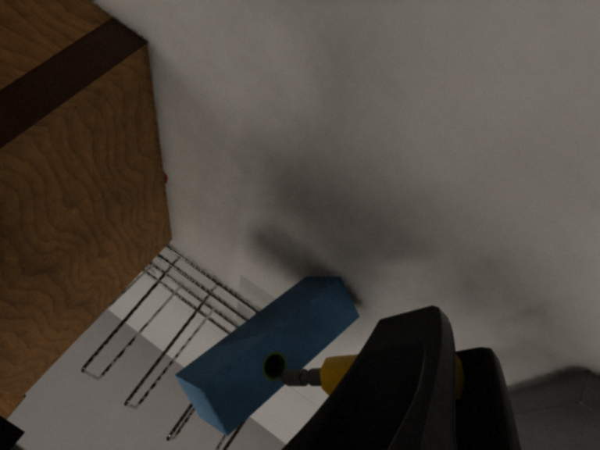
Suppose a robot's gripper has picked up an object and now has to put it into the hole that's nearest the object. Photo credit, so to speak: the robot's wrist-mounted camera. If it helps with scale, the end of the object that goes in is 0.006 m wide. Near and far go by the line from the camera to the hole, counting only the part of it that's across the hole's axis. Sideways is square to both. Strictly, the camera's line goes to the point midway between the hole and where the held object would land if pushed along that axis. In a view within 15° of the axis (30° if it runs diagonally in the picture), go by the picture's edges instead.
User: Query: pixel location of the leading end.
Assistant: [281, 378]

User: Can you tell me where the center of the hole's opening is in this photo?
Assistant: [274, 366]

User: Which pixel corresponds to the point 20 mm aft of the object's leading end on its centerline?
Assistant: [315, 377]

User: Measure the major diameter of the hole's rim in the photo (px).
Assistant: 25

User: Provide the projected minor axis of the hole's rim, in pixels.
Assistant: 20

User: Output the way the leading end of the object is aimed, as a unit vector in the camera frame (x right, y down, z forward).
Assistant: [-0.63, 0.27, 0.73]

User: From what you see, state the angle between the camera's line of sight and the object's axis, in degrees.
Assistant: 37

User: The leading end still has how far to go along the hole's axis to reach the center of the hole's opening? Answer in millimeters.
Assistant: 15.9 mm

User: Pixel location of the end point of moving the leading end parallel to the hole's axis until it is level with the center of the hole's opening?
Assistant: [261, 370]

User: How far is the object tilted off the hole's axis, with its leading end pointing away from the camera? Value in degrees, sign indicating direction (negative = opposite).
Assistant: -1

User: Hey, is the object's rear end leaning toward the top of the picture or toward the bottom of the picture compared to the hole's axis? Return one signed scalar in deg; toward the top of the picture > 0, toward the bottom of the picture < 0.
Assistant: 12

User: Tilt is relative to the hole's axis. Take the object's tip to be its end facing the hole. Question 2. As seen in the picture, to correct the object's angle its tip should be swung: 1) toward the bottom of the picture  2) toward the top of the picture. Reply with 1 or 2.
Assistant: 2

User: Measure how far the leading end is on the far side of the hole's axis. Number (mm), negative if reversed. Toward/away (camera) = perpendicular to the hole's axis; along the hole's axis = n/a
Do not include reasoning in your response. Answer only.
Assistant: -5.5

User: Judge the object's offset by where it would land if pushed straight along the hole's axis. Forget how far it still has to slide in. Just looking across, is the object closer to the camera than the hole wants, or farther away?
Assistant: closer

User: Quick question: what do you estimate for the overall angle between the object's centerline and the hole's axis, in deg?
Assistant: 12
